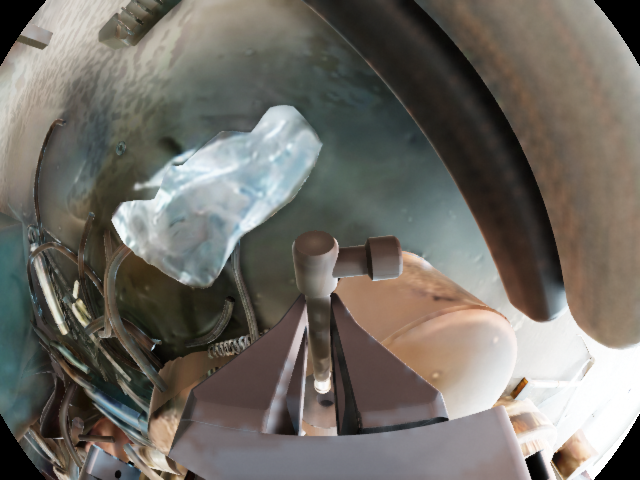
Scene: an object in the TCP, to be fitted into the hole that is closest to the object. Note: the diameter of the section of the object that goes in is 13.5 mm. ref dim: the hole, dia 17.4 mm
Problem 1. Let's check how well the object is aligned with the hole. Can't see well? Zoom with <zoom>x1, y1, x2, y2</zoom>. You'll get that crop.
<zoom>280, 320, 380, 420</zoom>
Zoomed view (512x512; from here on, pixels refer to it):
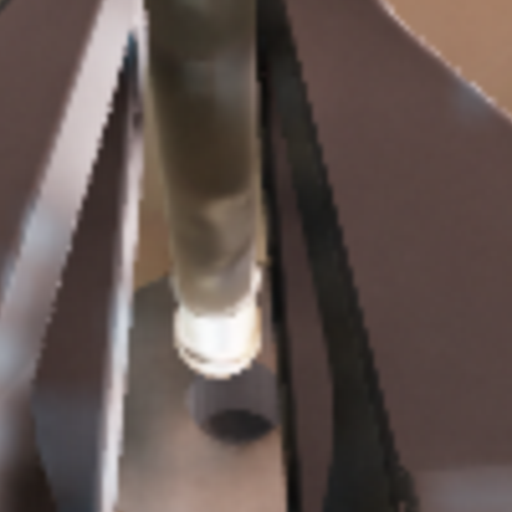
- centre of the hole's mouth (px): (237, 400)
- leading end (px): (218, 341)
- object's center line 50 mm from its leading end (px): (212, 229)
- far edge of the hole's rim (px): (236, 358)
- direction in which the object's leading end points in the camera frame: [0.03, 0.78, 0.63]
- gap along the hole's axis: 25.3 mm
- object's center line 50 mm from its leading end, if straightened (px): (215, 180)
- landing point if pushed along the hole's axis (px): (220, 400)
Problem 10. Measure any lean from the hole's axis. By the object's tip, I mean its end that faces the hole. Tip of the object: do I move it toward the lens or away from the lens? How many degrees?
Toward the lens, 9°
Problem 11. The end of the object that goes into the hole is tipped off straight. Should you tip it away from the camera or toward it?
toward
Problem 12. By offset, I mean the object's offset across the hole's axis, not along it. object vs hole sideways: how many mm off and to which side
3.0 mm, left
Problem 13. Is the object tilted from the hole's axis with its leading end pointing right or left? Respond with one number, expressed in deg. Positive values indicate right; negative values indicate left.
0
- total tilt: 9°
